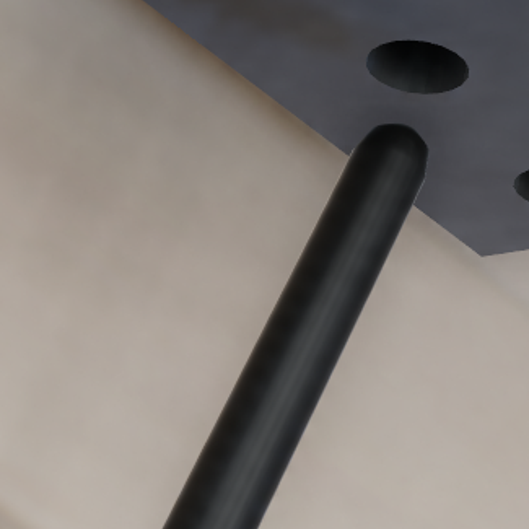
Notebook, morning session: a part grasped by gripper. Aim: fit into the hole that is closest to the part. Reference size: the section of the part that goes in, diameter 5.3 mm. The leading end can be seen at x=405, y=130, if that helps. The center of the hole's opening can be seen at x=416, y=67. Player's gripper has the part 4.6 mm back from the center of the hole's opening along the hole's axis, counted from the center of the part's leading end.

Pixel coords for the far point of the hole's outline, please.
x=411, y=92

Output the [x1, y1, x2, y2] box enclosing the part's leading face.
[373, 112, 437, 149]

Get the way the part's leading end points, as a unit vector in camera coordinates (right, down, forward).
[0.45, -0.89, 0.10]

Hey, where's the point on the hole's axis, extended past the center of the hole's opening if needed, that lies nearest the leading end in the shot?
x=403, y=131

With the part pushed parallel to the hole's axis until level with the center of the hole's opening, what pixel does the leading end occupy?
x=419, y=67

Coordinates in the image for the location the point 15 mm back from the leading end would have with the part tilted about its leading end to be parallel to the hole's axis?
x=358, y=345

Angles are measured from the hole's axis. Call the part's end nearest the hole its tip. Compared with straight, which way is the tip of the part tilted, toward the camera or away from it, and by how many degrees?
Toward the camera, 4°

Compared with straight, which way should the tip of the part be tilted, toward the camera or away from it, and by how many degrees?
Away from the camera, 4°

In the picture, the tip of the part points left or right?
right

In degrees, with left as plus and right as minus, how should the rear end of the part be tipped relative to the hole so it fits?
-13°

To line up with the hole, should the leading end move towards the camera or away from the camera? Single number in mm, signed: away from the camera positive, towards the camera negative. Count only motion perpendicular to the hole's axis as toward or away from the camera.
+0.1

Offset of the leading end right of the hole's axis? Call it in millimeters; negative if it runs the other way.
+0.1
